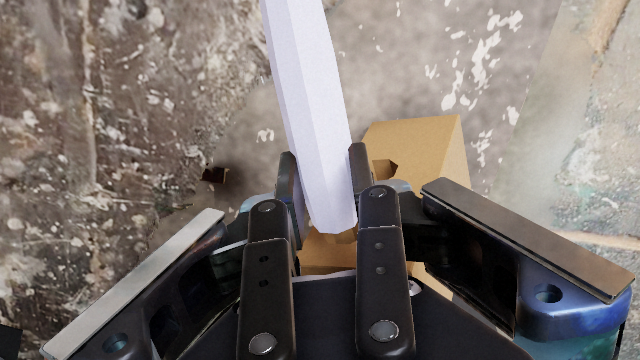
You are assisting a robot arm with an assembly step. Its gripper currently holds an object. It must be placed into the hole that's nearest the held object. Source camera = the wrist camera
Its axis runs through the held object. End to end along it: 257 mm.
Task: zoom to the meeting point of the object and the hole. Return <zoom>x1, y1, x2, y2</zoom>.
<zoom>130, 0, 490, 360</zoom>
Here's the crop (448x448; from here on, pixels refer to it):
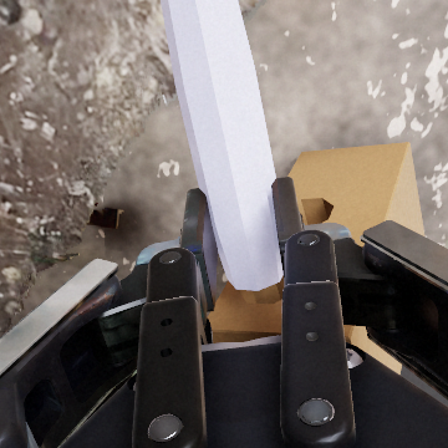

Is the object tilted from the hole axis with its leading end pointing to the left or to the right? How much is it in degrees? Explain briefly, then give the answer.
Leading end at (256, 273)
50 mm back along its center line: (226, 133)
If it were straight, that would be at (211, 140)
The difference has a component of 17.2 px to the right
At about 3.42 px/mm, that's 17.2 / 3.42 = 5.0 mm
Its tail end leans asin(5.0 / 50) = 6° that way, so its leading end points to the left
So: 6 degrees left

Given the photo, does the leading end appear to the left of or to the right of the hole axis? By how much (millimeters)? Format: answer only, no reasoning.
3.7 mm left

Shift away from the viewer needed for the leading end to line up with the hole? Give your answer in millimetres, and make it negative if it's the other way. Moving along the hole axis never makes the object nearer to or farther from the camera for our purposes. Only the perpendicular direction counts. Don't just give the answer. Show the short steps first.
Leading end at (256, 273), hole at (270, 281)
Gap along the axis ≈ 11.4 mm
Pushed straight in, it lands at (265, 299)
Its miss has a component of 15.4 px toward the viewer
Scale that way ≈ 1.73 px/mm
Offset = 15.4 / 1.73 = 8.9 mm
So: 8.9

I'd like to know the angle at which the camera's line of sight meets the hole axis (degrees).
54

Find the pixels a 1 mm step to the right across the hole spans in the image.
2.8

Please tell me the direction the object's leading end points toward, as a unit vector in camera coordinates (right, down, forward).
[0.19, 0.86, 0.46]
